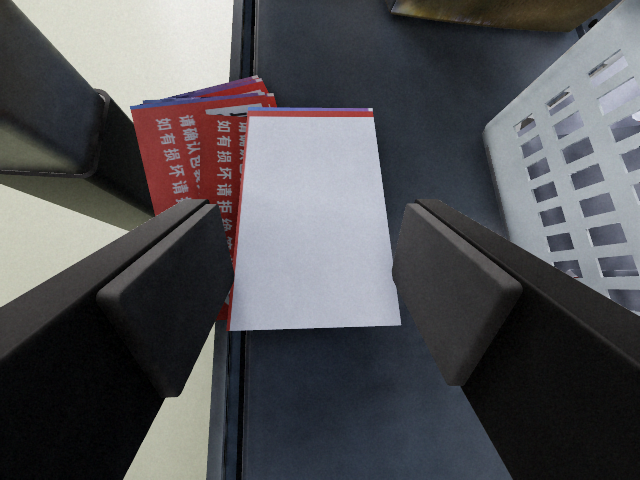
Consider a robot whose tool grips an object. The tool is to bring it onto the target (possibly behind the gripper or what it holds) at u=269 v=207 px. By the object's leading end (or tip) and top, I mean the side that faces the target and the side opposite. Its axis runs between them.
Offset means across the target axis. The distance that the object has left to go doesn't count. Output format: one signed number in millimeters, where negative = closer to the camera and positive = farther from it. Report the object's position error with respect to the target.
2.4
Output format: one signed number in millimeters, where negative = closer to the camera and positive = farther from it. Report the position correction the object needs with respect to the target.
-2.4
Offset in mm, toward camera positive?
-2.4 mm
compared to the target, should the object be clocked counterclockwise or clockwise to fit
counterclockwise
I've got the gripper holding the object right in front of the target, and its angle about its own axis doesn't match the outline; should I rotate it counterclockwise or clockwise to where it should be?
Rotate it 4° counterclockwise.
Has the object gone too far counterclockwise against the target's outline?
No
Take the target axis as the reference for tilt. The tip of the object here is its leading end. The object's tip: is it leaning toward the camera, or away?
toward
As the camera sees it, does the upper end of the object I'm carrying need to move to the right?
Yes
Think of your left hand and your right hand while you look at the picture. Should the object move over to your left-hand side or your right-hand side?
It should move over to the left-hand side.
